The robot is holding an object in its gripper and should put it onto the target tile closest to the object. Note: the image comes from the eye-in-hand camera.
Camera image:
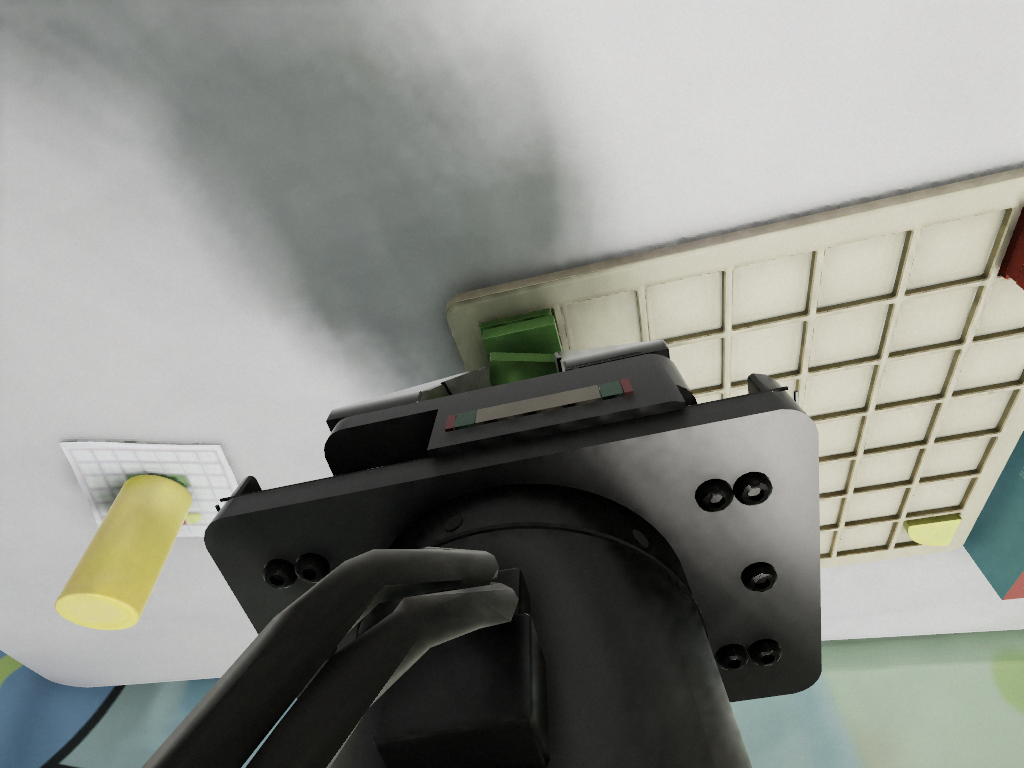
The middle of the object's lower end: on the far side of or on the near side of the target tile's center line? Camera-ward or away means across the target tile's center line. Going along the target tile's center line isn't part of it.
Far side
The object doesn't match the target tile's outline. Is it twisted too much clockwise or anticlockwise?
clockwise
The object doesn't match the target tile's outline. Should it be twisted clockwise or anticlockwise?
anticlockwise
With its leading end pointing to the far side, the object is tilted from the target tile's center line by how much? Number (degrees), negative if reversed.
+9
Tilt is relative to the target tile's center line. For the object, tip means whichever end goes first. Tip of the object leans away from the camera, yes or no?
Yes
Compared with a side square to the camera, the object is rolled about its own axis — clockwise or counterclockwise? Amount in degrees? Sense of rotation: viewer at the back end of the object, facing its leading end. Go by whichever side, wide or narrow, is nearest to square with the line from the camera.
Clockwise, 5°
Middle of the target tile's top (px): [526, 359]
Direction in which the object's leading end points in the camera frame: [-0.01, -0.54, 0.84]
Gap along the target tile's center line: 9.7 mm
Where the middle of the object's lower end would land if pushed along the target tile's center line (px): [525, 366]
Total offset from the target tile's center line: 3.2 mm
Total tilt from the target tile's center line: 9°
